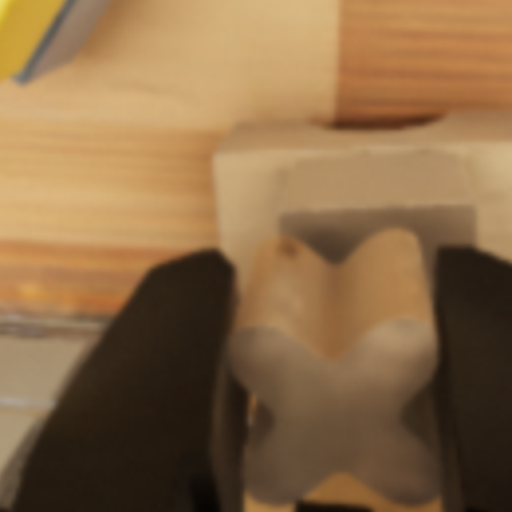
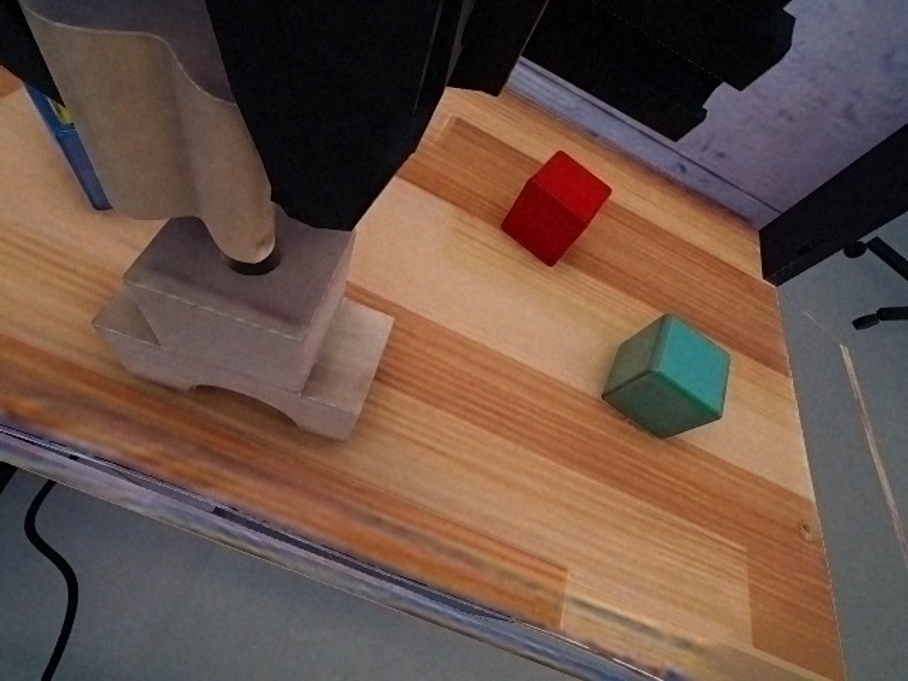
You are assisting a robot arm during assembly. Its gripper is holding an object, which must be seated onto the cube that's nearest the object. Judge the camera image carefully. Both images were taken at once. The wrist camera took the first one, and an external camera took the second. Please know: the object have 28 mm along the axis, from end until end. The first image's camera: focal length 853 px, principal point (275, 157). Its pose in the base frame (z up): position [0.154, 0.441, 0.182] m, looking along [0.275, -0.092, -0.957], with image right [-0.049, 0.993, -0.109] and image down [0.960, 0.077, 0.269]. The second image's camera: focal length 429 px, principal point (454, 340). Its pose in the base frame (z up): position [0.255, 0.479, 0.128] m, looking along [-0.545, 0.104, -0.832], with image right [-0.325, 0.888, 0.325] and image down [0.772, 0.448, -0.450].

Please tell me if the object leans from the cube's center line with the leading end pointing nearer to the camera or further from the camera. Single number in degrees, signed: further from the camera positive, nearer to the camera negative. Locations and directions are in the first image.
0
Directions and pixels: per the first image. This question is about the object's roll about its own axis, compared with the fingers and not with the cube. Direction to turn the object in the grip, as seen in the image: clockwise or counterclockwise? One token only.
clockwise
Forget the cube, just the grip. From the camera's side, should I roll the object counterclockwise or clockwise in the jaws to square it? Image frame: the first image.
clockwise
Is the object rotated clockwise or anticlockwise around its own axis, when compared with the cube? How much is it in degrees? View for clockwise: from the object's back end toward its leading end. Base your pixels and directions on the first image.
0°
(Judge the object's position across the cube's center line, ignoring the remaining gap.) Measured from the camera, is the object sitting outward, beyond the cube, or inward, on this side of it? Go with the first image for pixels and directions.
Inward
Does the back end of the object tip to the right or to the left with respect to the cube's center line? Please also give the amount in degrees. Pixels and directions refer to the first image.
Right, 1°
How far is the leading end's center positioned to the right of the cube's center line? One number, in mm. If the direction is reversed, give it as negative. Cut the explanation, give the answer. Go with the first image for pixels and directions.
-6
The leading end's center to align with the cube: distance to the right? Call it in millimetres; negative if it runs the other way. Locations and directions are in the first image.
6
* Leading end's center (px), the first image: (339, 310)
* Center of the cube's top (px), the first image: (379, 294)
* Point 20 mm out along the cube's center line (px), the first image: (380, 357)
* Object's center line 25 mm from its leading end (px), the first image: (337, 404)
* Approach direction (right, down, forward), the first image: [0.11, -0.27, 0.96]
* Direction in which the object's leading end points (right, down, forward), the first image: [0.09, -0.27, 0.96]
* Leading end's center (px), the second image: (220, 188)
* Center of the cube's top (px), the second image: (253, 247)
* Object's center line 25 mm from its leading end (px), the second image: (198, 32)
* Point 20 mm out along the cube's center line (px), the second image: (244, 161)
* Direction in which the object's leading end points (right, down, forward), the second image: [-0.35, 0.44, 0.83]
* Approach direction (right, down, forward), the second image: [-0.32, 0.45, 0.83]
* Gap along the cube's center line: 10 mm
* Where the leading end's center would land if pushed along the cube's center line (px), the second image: (227, 227)
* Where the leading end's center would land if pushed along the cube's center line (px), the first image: (342, 282)
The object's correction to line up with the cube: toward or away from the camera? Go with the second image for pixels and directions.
Toward
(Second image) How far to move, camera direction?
5 mm toward the camera.
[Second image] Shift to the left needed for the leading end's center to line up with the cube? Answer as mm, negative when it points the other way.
-4
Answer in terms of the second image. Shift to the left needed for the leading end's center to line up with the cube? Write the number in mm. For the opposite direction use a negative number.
-4
